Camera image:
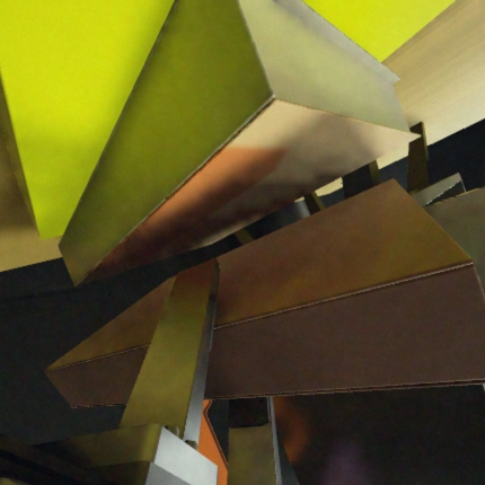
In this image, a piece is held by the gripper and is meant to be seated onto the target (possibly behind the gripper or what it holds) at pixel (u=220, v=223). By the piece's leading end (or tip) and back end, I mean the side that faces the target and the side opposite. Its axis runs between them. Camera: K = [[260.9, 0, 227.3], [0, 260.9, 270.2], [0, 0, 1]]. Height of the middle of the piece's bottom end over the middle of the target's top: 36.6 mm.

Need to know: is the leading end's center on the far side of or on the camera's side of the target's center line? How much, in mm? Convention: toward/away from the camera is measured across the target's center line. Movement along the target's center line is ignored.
Unclear from this view: somewhere between 9.0 mm to the camera's side and 15.0 mm to the far side. A closer look or another angle would help.
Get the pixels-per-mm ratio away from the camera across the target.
0.2
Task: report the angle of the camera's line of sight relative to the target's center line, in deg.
82 degrees
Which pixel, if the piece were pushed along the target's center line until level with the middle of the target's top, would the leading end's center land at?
(198, 232)
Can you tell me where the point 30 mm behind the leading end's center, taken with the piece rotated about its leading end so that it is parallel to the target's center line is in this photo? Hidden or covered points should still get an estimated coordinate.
(229, 310)
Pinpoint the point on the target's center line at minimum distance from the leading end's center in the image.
(237, 267)
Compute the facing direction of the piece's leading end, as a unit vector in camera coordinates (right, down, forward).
[-0.48, -0.86, -0.19]
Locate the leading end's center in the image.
(215, 275)
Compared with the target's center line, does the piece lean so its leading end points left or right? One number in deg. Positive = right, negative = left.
-7
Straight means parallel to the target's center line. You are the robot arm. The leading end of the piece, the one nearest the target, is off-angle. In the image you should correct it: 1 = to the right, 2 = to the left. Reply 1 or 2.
1
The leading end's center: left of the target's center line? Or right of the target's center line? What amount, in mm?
left, 18.6 mm
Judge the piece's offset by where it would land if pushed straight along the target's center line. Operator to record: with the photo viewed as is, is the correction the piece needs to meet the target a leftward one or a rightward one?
Rightward
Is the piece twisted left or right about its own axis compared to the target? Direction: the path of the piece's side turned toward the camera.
right
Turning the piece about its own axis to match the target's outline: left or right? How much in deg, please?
left, 16 degrees
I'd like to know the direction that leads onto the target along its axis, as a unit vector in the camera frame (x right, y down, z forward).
[-0.37, -0.93, -0.03]
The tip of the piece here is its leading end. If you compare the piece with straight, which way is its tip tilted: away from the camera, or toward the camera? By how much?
Toward the camera, 9 degrees
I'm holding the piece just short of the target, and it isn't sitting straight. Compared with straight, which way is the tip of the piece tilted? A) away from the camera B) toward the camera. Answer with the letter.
B
